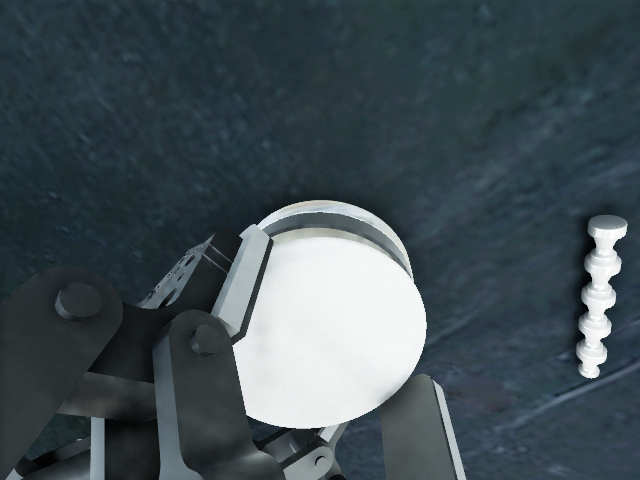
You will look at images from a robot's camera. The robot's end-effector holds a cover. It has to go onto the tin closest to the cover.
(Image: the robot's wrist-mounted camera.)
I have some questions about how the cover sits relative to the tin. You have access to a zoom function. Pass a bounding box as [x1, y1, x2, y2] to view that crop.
[180, 110, 550, 480]
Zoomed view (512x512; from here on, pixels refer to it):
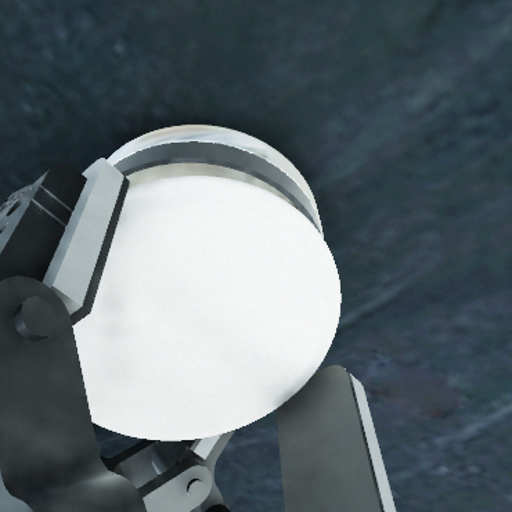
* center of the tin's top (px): [194, 272]
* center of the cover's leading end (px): [188, 318]
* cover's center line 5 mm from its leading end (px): [190, 332]
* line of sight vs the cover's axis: 38 degrees
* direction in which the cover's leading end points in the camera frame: [-0.12, -0.37, 0.92]

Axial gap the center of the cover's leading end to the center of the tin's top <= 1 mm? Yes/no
no
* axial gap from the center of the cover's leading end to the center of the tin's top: 22.4 mm
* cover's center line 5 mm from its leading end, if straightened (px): [186, 334]
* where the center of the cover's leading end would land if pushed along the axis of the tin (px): [195, 257]

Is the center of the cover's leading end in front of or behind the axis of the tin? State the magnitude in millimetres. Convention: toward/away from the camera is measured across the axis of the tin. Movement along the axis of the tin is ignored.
in front, 5.2 mm

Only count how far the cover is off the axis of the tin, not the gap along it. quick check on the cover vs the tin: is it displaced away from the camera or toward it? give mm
toward the camera, 5.2 mm

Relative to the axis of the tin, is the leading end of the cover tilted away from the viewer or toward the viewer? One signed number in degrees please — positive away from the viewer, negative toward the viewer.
10

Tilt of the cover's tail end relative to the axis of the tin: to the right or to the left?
right
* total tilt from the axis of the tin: 14 degrees
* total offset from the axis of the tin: 5.2 mm
